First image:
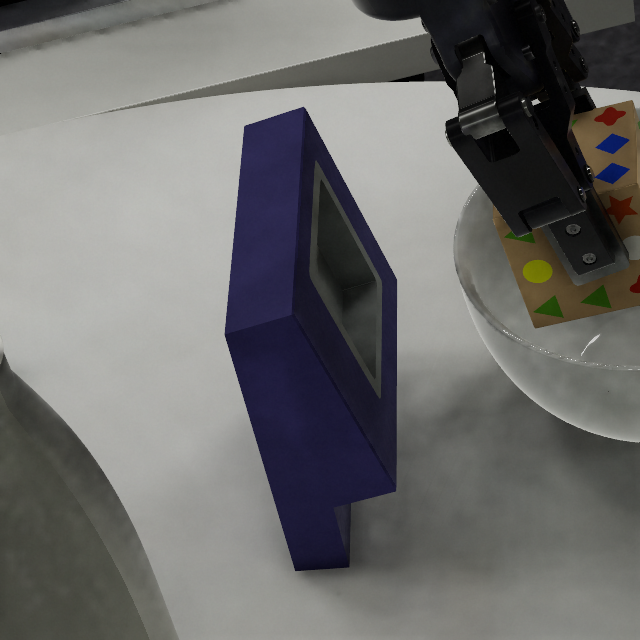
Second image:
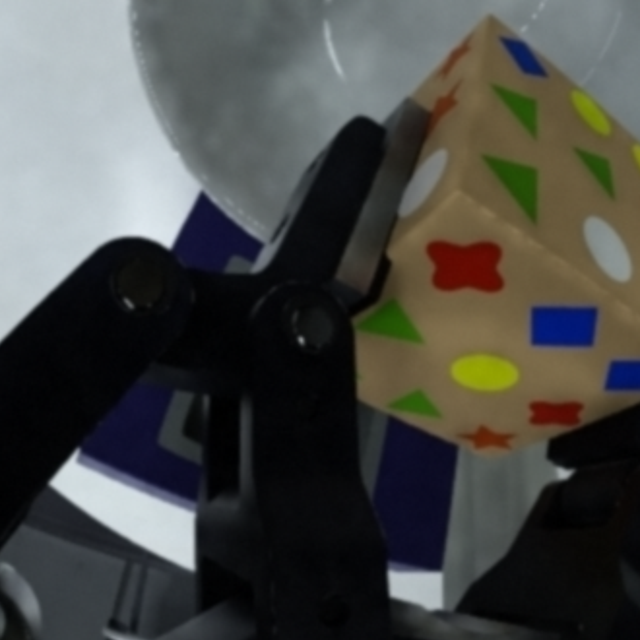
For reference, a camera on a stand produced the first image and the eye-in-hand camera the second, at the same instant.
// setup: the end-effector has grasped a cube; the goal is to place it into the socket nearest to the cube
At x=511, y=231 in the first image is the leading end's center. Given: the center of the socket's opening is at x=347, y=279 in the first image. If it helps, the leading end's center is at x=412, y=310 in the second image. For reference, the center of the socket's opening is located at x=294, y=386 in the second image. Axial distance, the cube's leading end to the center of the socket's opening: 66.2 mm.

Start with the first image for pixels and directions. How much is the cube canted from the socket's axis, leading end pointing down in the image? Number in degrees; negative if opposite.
-3
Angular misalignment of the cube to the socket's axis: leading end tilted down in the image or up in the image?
Up
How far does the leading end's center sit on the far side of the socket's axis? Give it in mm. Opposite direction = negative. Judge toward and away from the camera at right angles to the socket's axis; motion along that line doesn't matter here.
-0.4
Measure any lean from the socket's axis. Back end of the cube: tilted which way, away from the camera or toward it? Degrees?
Away from the camera, 2°
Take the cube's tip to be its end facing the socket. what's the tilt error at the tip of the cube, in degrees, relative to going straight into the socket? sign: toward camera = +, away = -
+2°
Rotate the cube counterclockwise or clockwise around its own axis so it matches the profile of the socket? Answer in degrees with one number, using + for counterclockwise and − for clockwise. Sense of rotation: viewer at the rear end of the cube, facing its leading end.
4
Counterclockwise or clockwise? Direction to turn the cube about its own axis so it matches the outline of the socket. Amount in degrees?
Counterclockwise, 4°
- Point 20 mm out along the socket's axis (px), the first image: x=396, y=264
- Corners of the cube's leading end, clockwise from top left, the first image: x=490, y=133, x=530, y=242, x=532, y=330, x=491, y=219
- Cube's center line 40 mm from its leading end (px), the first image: x=616, y=206
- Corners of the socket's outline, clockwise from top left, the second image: x=240, y=273, x=388, y=343, x=356, y=500, x=179, y=435
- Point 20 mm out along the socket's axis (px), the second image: x=321, y=369
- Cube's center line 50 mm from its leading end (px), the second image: x=578, y=184
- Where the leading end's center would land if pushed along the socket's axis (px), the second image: x=296, y=387
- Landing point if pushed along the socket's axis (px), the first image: x=347, y=280
